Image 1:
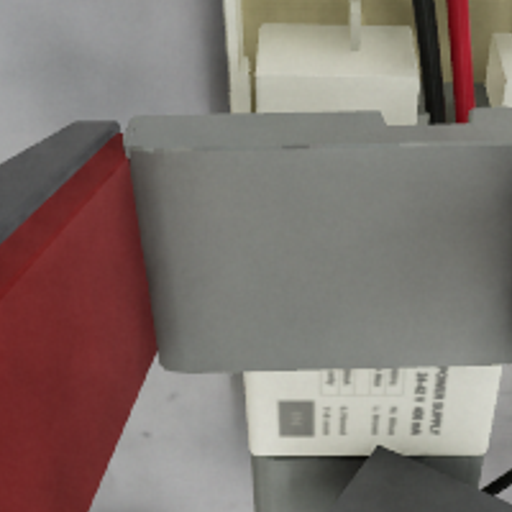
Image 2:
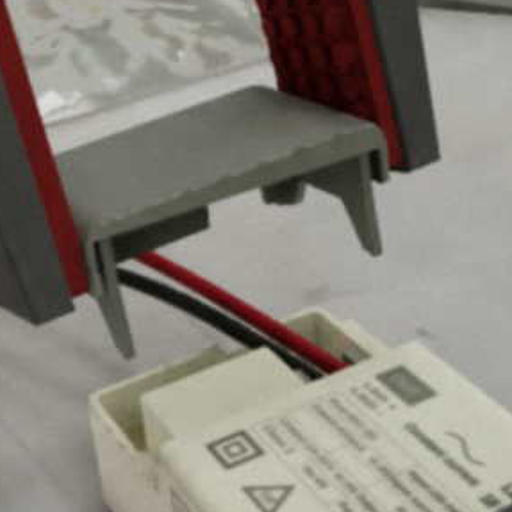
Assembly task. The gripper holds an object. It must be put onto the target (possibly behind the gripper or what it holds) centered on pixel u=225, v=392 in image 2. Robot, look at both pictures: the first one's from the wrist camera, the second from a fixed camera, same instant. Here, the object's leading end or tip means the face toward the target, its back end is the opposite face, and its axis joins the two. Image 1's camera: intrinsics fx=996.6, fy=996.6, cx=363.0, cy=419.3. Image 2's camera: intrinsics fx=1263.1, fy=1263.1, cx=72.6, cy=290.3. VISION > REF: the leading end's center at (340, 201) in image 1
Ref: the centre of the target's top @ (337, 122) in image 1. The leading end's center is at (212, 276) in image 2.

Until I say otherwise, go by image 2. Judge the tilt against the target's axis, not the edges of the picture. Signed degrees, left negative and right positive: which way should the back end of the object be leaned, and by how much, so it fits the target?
+3°

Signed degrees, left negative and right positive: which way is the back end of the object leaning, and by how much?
-3°

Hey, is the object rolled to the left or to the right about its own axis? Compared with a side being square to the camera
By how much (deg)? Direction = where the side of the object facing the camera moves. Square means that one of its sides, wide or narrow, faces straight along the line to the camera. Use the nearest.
26° right

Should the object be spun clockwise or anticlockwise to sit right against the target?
clockwise

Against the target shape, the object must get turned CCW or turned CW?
CW

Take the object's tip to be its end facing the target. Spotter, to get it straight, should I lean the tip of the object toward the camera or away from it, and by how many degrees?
Away from the camera, 7°

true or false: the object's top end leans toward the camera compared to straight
false

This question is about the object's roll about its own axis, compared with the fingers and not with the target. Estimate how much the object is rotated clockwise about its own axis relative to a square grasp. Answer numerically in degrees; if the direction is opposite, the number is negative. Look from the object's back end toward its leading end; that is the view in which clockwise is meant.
-1
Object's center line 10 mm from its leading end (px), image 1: (341, 243)
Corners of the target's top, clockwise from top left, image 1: (253, 72), (421, 75), (414, 169), (257, 167)
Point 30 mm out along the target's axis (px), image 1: (341, 268)
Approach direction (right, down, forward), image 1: [-0.03, -0.71, 0.70]
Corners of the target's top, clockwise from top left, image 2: (136, 395), (266, 343), (317, 390), (180, 447)
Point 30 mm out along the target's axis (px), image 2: (205, 195)
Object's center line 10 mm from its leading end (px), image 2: (199, 203)
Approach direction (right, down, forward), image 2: [0.15, 0.83, 0.54]
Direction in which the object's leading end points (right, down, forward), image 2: [0.20, 0.88, 0.43]
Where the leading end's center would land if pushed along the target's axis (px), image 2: (224, 391)
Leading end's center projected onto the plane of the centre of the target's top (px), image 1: (337, 119)
